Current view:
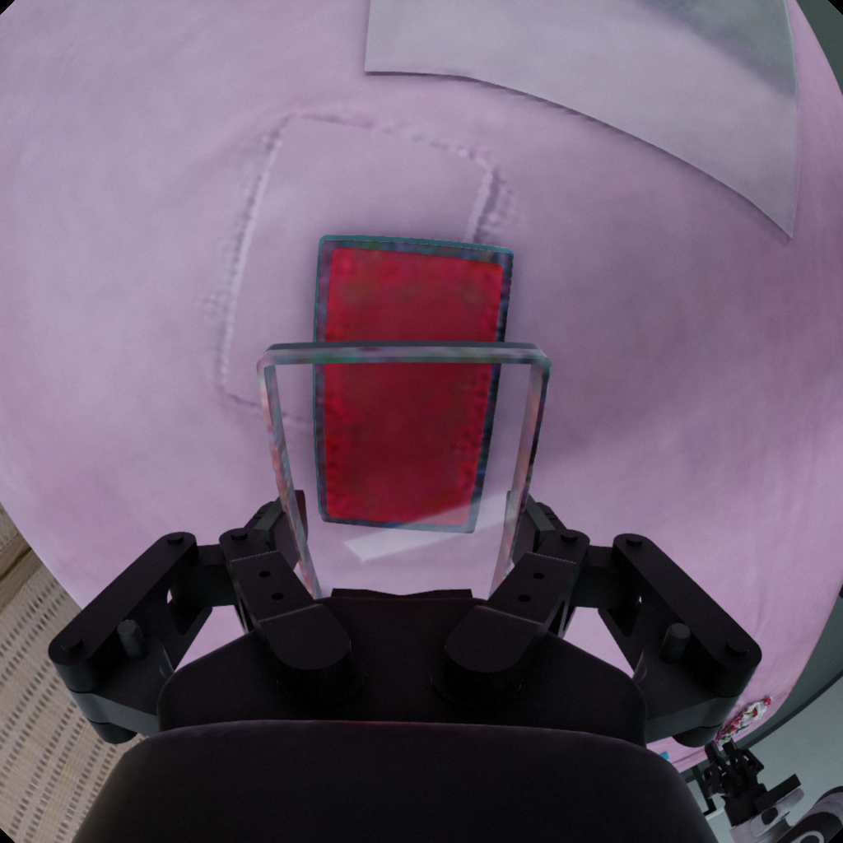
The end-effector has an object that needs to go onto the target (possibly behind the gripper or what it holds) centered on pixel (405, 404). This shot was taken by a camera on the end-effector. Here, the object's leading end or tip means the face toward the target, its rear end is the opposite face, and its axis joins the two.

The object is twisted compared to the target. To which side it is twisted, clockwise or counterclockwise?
Counterclockwise
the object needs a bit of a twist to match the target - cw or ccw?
cw
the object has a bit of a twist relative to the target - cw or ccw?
ccw
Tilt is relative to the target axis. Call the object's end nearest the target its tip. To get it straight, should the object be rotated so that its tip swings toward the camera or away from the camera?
Away from the camera
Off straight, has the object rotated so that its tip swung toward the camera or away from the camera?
Toward the camera
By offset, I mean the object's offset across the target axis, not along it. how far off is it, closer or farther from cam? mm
farther, 30.8 mm
